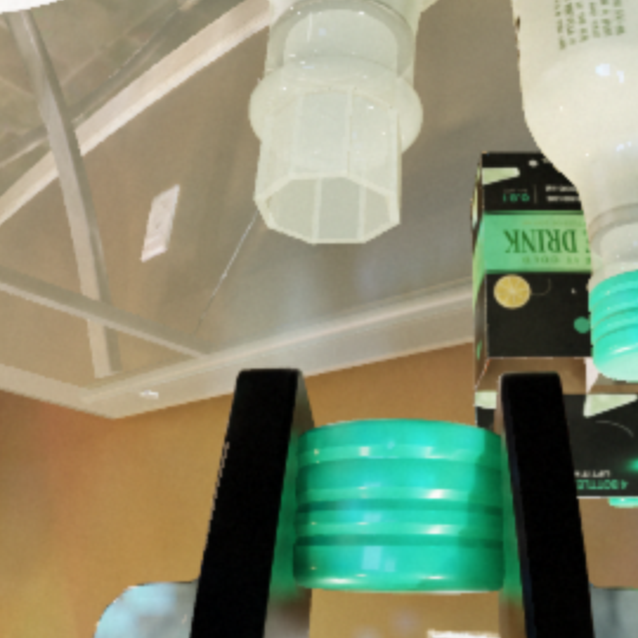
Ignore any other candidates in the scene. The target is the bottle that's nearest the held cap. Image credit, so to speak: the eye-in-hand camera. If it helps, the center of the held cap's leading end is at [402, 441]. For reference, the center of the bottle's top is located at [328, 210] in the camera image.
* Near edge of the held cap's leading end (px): [411, 416]
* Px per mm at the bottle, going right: 7.4
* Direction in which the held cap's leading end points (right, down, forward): [0.02, -0.96, 0.26]
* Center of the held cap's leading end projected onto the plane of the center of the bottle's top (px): [407, 209]
